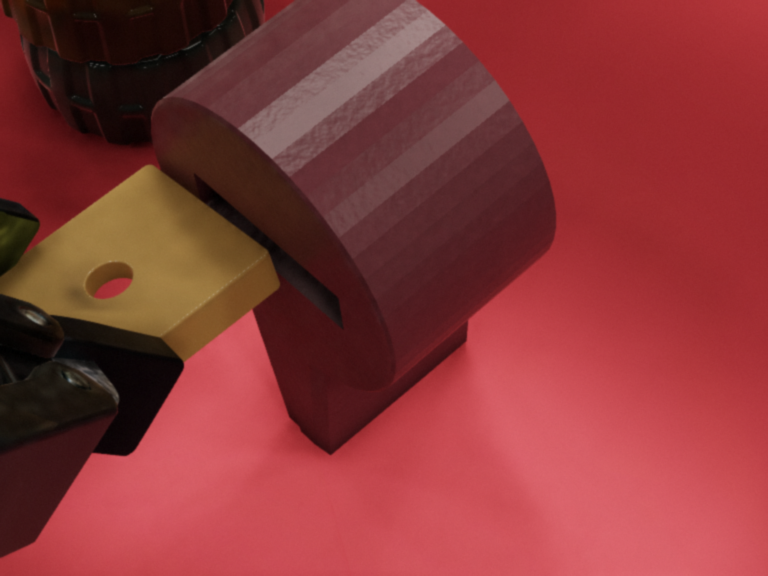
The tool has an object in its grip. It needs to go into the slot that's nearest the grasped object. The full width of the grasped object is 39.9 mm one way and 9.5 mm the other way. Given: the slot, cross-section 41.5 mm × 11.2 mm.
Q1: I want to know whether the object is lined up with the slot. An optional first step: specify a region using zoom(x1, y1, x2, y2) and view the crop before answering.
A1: zoom(40, 0, 490, 450)
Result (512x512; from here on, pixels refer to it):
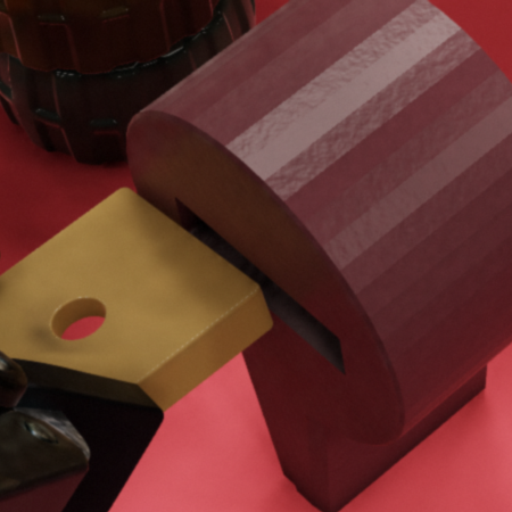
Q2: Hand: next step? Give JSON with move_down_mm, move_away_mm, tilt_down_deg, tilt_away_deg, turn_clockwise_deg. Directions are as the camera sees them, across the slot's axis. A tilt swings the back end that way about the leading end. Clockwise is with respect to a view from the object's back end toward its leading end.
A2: {"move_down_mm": 10.4, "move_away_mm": -10.4, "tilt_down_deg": 1, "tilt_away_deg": 0, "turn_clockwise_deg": 12}
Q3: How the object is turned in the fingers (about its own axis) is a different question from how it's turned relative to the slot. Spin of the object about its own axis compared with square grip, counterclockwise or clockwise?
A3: Counterclockwise
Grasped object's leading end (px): (199, 252)
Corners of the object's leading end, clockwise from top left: (124, 183), (263, 286), (277, 325), (140, 221)
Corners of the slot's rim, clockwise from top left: (174, 195), (339, 338), (345, 375), (184, 234)
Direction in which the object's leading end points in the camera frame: [0.74, -0.59, 0.33]
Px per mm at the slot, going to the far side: 1.8
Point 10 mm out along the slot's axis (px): (213, 320)
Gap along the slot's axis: 1.6 mm
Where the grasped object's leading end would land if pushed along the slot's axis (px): (206, 247)
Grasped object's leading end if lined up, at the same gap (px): (252, 290)
